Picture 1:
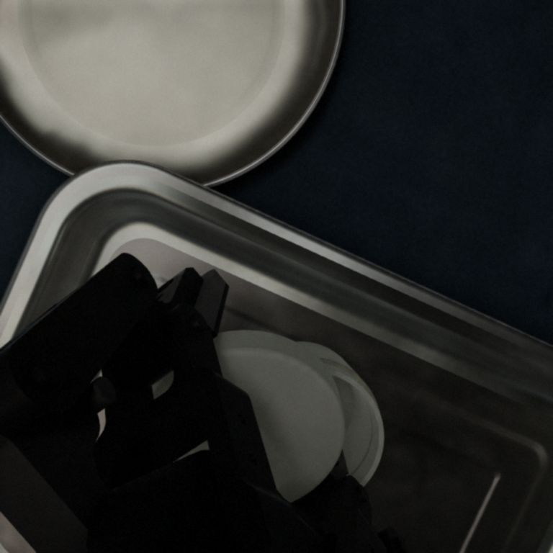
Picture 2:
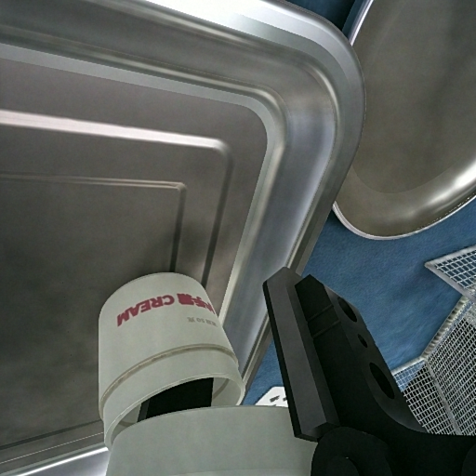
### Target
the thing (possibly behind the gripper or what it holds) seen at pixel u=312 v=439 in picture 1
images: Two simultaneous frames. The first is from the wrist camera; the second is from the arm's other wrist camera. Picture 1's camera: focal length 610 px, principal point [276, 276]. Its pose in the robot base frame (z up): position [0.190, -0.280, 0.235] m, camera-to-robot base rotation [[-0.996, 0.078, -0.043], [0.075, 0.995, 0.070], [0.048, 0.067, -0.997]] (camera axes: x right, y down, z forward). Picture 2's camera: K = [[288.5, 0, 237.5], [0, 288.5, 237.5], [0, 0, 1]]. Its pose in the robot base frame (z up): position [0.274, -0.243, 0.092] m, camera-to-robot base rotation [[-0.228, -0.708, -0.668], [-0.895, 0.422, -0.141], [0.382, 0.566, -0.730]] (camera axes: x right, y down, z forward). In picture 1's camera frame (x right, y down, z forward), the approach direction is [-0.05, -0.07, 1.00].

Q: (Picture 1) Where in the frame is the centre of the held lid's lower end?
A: [244, 413]
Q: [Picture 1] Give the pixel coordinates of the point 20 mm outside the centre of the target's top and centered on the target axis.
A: [320, 462]
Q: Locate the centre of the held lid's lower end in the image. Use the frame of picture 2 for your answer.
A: [232, 445]
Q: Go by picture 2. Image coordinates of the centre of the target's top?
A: [181, 417]
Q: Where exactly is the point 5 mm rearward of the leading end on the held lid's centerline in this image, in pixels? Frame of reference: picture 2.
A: [233, 472]
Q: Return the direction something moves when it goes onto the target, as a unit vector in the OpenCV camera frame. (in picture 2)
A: [-0.38, -0.57, 0.73]
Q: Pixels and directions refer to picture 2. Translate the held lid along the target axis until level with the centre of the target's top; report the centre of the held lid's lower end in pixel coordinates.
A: [207, 369]
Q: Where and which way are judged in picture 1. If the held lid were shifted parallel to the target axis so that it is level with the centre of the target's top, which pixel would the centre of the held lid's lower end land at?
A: [244, 395]
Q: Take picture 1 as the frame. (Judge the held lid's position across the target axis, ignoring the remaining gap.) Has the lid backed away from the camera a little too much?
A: No
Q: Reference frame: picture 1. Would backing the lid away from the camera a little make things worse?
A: No
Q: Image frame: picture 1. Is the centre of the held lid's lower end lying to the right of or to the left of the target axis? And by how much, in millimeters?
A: 18.4 mm left
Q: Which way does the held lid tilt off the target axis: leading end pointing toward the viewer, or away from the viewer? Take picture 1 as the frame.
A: toward
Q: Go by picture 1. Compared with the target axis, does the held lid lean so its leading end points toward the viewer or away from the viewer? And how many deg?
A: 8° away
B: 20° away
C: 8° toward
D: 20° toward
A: D
